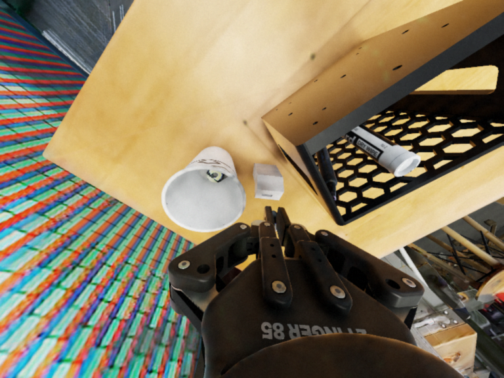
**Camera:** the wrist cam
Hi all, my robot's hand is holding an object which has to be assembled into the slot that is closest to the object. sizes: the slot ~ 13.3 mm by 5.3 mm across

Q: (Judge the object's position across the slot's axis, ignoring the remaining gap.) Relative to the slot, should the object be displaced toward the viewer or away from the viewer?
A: Away from the viewer
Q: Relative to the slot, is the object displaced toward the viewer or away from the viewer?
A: Toward the viewer
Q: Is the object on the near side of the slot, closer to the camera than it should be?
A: Yes
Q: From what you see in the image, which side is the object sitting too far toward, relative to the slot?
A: The right
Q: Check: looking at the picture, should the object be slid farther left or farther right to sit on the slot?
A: Farther left
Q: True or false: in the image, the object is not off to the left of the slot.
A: True
